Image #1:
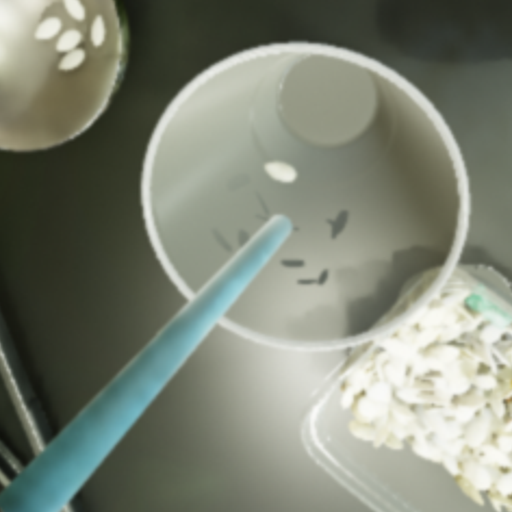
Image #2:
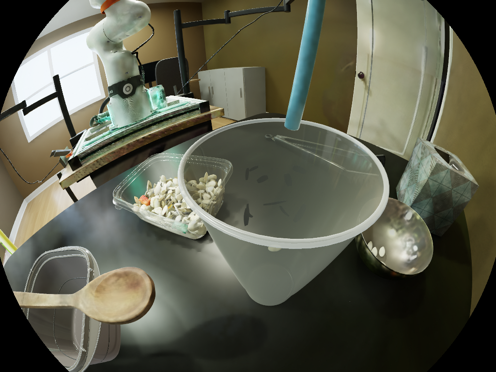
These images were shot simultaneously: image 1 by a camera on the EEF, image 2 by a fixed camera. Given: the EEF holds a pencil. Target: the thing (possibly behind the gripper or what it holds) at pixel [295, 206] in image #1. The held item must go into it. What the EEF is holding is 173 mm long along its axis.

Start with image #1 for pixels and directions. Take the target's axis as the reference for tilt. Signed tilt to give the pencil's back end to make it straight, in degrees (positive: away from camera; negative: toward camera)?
+2°

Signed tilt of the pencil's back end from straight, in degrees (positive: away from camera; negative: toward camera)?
-2°

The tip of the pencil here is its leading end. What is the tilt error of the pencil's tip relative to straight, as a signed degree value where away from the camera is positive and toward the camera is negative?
+2°

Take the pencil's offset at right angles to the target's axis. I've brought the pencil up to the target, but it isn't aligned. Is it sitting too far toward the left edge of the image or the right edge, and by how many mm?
The left edge, 2.4 mm

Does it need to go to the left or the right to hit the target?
right

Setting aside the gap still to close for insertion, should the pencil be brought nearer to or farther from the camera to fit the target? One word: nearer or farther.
nearer

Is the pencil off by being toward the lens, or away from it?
Away from the lens, 3.0 mm.

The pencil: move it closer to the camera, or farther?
Closer

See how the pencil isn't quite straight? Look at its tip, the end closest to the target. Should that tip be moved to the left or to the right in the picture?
Left

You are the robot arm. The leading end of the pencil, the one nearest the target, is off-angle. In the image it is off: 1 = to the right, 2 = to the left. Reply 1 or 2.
1
